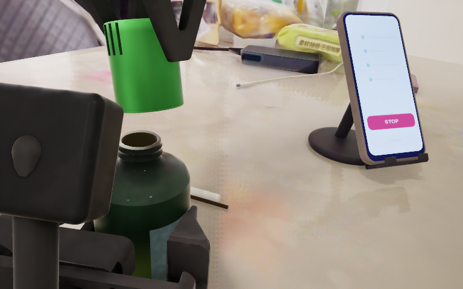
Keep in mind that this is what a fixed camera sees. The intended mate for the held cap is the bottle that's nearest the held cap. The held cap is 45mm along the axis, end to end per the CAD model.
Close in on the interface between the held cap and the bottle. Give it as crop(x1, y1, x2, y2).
crop(50, 0, 280, 230)
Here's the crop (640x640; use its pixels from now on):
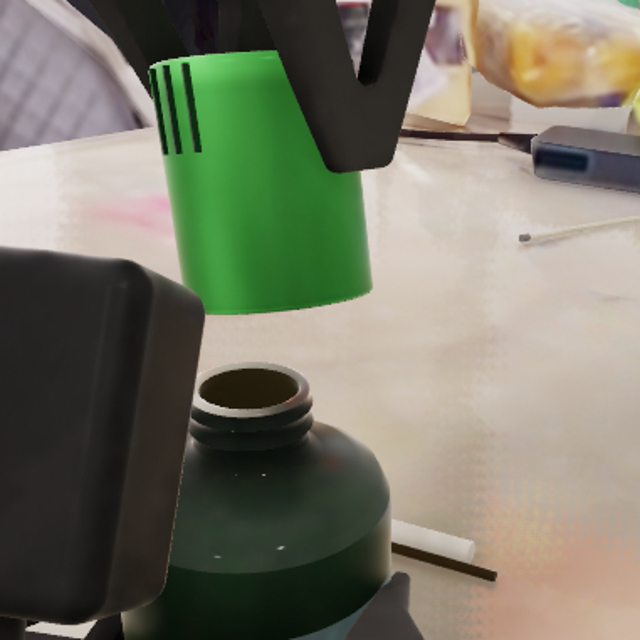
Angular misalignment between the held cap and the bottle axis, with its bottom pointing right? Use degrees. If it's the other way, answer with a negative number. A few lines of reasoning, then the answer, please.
Bottom at (281, 298)
30 mm back along its center line: (261, 143)
If it were straight, that would be at (276, 147)
The difference has a component of 15.0 px left
At about 5.45 px/mm, that's 15.0 / 5.45 = 2.8 mm
Its top leans asin(2.8 / 30) = 5° that way, so its bottom points right
Answer: 5
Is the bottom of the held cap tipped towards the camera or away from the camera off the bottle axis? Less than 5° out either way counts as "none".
Towards
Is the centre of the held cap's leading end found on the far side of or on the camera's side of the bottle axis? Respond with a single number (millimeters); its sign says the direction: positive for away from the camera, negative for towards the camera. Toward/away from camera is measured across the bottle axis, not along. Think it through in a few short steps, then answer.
Bottom at (281, 298), bottle at (249, 385)
Gap along the axis ≈ 21.1 mm
Pushed straight on, it lands at (284, 392)
Its miss has a component of 8.9 px towards the camera
Scale that way ≈ 2.13 px/mm
Offset = 8.9 / 2.13 = 4.2 mm
Answer: -4.2
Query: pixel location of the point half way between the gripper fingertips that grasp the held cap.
(291, 173)
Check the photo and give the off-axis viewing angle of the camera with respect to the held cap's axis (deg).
82°
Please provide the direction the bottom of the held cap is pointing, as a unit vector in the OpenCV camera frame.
[0.07, 0.96, 0.26]
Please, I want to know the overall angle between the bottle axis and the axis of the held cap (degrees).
15°
